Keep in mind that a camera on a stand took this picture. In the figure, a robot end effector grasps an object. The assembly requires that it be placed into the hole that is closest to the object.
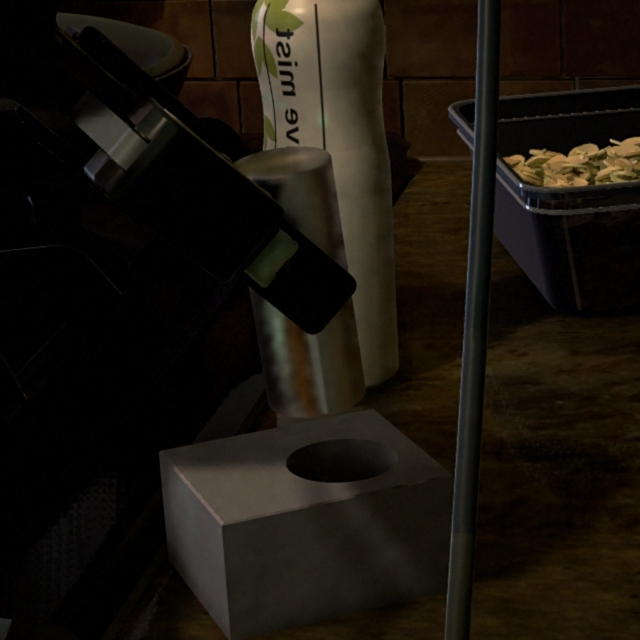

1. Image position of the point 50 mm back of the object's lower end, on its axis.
(296, 250)
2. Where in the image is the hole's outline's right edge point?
(397, 456)
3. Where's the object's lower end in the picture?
(317, 397)
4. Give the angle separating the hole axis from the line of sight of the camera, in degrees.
67°
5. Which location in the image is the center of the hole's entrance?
(341, 460)
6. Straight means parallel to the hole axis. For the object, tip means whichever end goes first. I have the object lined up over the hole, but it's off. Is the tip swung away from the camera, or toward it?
Away from the camera.
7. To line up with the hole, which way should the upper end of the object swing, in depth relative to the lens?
Away from the lens
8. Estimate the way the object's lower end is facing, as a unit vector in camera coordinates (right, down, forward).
[0.13, 0.92, 0.36]
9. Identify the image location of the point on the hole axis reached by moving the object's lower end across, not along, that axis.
(338, 398)
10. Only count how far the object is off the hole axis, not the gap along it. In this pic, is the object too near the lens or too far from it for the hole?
Too far
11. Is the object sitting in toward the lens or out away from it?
out
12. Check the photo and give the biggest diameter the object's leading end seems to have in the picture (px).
98 px
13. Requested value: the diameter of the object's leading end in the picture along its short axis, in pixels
39 px
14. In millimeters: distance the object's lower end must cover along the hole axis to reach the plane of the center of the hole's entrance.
21 mm
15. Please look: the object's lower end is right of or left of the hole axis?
Left
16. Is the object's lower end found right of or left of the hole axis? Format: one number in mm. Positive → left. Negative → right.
7
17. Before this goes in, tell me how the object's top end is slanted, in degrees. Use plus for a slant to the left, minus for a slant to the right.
+4°
